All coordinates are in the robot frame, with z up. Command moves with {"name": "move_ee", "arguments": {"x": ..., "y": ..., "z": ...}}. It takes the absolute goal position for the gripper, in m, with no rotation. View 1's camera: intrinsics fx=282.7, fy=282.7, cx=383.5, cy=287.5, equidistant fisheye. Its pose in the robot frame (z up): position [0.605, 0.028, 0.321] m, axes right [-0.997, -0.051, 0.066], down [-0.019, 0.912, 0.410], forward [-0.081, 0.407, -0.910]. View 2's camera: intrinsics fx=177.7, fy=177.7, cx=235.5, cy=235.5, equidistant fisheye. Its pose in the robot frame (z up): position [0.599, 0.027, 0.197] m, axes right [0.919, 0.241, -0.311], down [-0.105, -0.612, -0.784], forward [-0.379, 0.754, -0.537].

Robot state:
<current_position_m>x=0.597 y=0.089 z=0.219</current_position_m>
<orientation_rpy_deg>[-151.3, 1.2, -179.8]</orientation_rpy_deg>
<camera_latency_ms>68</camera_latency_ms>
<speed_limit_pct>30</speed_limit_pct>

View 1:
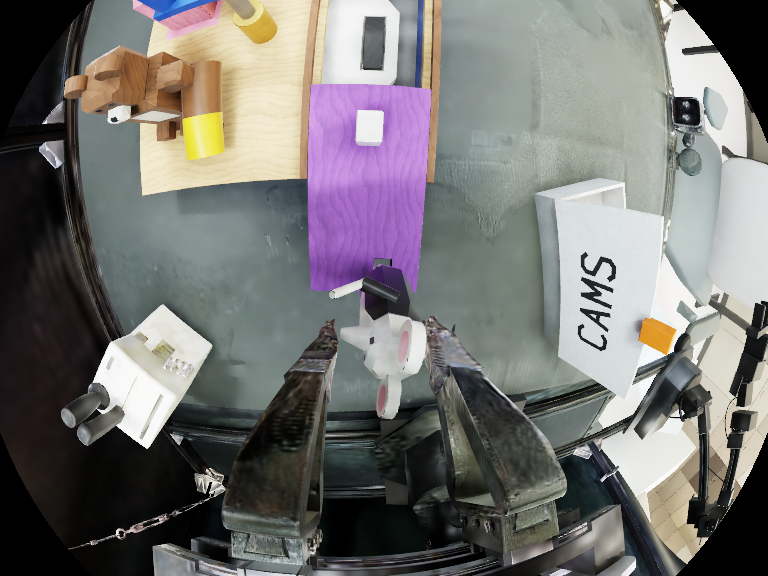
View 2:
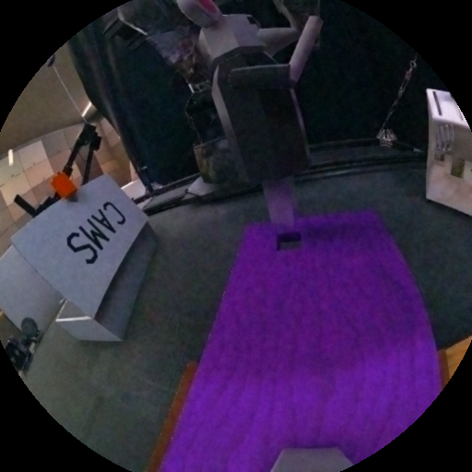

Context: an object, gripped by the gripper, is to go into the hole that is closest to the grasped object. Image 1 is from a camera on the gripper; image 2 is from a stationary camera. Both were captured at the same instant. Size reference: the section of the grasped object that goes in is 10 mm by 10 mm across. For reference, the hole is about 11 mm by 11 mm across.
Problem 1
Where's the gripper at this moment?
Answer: x=0.597 y=0.089 z=0.219

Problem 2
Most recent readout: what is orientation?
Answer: [-151.3, 1.2, -179.8]

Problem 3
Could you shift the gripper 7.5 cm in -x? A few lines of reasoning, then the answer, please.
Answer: Now at x=0.597 y=0.089 z=0.219
Move by x=-0.075 y=0.000 z=0.000
x: 0.597 - 0.075 = 0.522
y: 0.089 + 0.000 = 0.089
z: 0.219 + 0.000 = 0.219
Final answer: {"name": "move_ee", "arguments": {"x": 0.522, "y": 0.089, "z": 0.219}}
